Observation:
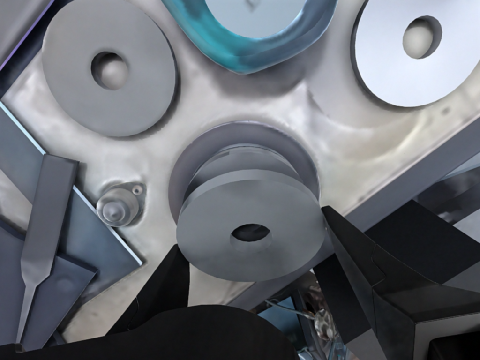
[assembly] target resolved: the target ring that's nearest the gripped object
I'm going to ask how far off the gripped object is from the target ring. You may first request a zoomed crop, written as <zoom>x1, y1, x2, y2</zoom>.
<zoom>150, 90, 400, 340</zoom>
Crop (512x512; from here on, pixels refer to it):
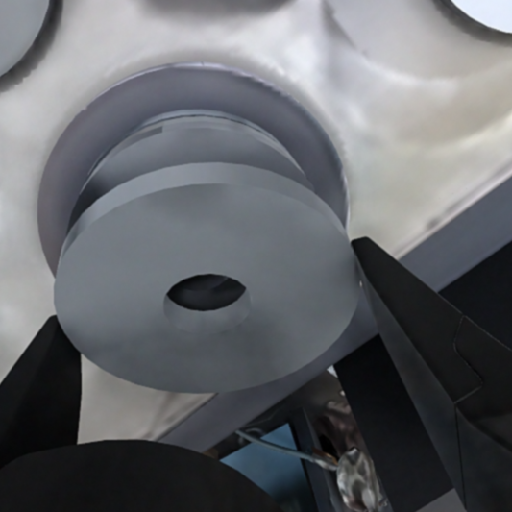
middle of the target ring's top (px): (198, 256)
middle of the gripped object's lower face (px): (205, 282)
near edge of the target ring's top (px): (186, 126)
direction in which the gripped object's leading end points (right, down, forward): [-0.03, -0.60, 0.80]
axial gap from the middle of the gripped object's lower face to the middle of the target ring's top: 15.1 mm
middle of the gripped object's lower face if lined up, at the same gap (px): (200, 283)
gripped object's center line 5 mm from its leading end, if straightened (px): (206, 292)
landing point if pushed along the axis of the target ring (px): (202, 255)
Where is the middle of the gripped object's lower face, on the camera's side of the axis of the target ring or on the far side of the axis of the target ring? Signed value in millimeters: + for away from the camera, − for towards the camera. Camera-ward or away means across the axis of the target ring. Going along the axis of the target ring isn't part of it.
-0.1
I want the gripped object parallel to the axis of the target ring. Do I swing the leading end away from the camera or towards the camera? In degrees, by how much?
17 deg away
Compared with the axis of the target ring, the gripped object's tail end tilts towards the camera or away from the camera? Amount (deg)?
17 deg away
